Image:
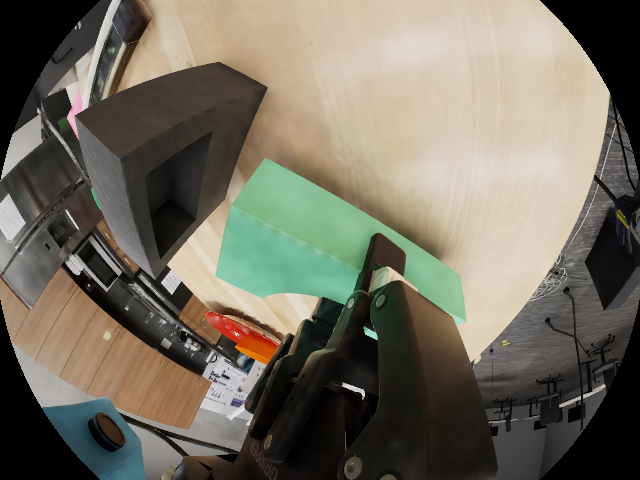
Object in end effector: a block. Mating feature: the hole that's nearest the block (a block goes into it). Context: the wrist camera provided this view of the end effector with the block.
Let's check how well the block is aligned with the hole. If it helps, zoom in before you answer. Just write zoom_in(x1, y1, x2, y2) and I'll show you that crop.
zoom_in(80, 50, 390, 360)
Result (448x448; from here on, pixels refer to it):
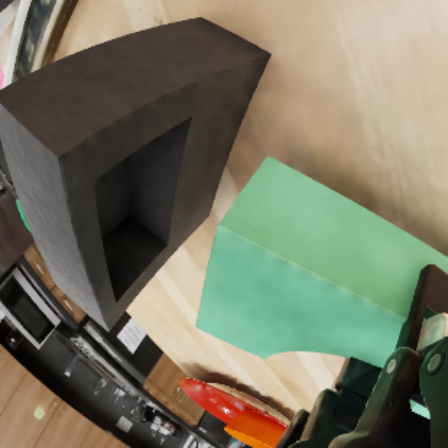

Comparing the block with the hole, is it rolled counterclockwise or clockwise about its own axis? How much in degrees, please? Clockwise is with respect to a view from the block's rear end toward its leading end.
1° clockwise

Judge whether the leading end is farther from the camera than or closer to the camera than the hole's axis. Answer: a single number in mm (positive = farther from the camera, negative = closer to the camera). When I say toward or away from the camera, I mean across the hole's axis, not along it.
+5

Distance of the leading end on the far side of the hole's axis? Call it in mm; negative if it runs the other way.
+5

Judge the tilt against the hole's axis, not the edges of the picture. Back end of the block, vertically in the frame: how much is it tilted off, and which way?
8°, up

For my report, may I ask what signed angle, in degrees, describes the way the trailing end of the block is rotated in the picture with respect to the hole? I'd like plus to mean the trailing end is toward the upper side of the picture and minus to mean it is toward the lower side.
+8°

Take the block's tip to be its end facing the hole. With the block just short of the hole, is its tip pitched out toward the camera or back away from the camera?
Out toward the camera

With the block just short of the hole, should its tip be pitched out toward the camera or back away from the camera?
Back away from the camera

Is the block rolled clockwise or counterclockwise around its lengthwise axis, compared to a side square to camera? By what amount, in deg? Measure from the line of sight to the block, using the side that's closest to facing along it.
34° clockwise
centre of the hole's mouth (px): [142, 223]
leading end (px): [222, 252]
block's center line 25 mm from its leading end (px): [279, 281]
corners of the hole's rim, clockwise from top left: [93, 181], [192, 116], [168, 244], [116, 303]
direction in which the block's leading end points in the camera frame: [-0.86, -0.44, -0.26]

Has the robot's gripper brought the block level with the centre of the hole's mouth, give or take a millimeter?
no
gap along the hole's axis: 33 mm
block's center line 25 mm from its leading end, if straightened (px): [275, 289]
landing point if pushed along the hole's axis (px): [158, 206]
